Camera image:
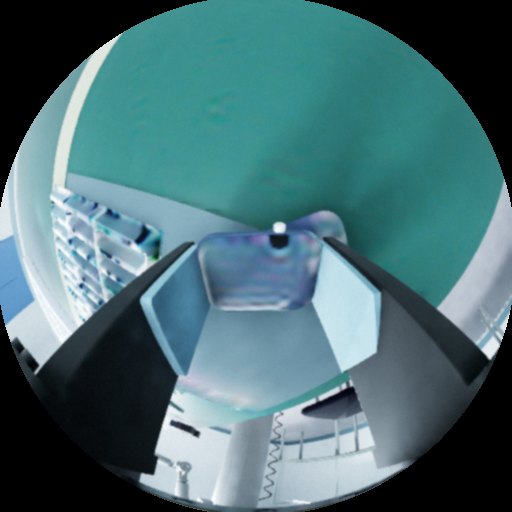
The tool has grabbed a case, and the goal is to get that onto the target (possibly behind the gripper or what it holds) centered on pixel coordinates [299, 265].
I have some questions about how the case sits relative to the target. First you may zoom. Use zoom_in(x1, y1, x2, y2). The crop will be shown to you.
zoom_in(150, 130, 430, 410)
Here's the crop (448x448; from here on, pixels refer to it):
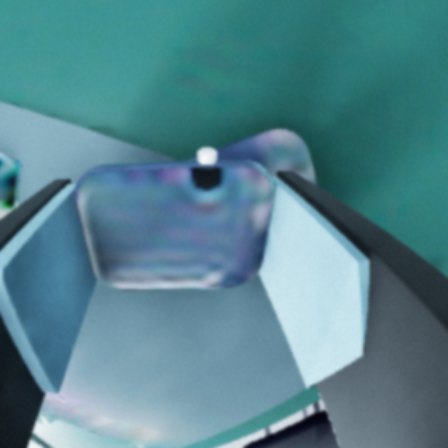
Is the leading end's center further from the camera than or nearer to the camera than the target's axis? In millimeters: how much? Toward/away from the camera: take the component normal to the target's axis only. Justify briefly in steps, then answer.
Leading end at (175, 221), target at (238, 217)
Gap along the axis ≈ 8.7 mm
Pushed straight on, it lands at (180, 206)
Its miss has a component of 5.2 px nearer to the camera
Scale that way ≈ 3.36 px/mm
Offset = 5.2 / 3.36 = 1.5 mm
So: Nearer, 1.5 mm
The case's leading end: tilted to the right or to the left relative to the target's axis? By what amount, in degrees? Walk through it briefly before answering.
Leading end at (175, 221)
10 mm back along its center line: (176, 246)
If it were straight, that would be at (168, 242)
The difference has a component of 7.5 px to the right
At about 4.67 px/mm, that's 7.5 / 4.67 = 1.6 mm
Its back end leans asin(1.6 / 10) = 9° that way, so its leading end points to the left
So: Left, 9°
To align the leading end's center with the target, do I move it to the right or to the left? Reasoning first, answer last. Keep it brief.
Leading end at (175, 221), target at (238, 217)
Gap along the axis ≈ 8.7 mm
Pushed straight on, it lands at (180, 206)
Its miss has a component of 59.3 px to the left
Scale that way ≈ 3.71 px/mm
Offset = 59.3 / 3.71 = 16.0 mm
So: Right
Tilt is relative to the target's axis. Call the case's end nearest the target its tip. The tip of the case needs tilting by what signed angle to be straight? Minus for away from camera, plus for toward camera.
-5°
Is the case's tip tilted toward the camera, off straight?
Yes.
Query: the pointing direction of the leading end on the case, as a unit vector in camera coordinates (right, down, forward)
[0.00, -0.49, 0.87]
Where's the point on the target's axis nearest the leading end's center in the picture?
(240, 233)
